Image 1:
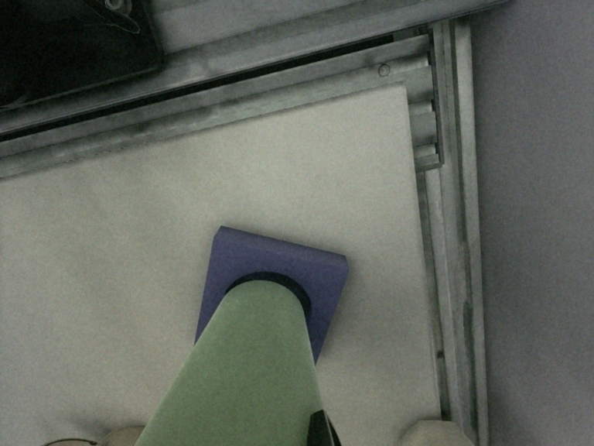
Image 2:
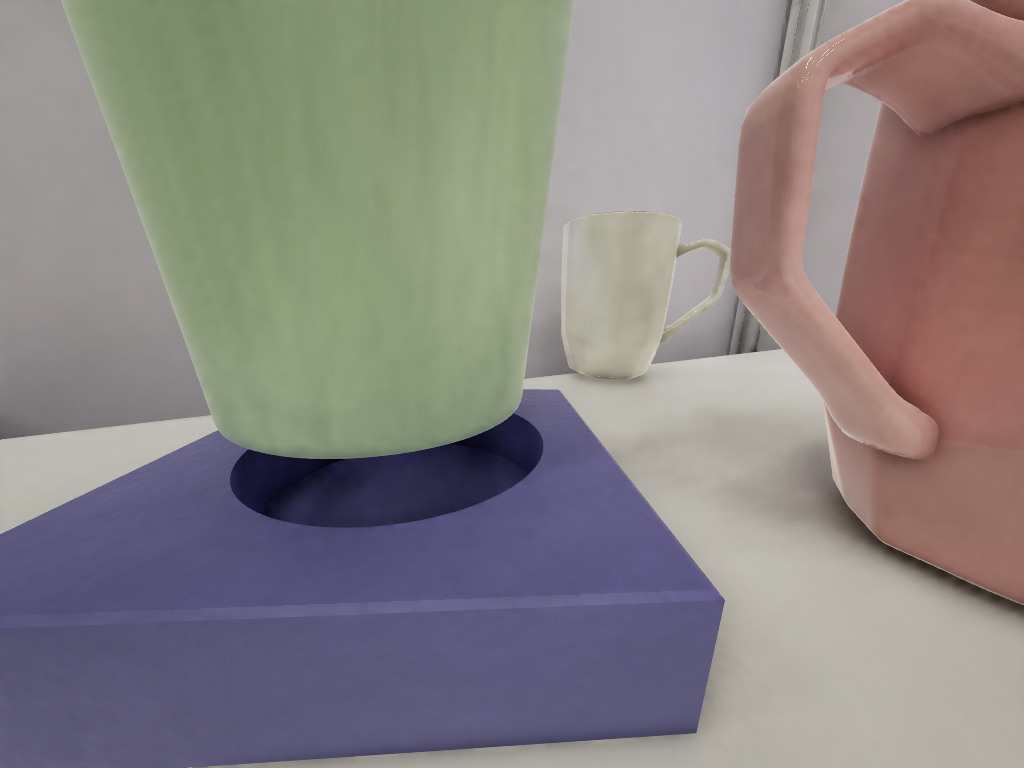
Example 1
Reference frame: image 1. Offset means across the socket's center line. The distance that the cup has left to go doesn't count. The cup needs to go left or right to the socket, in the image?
Right
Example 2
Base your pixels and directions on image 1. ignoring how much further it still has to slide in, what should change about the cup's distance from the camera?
make it farther
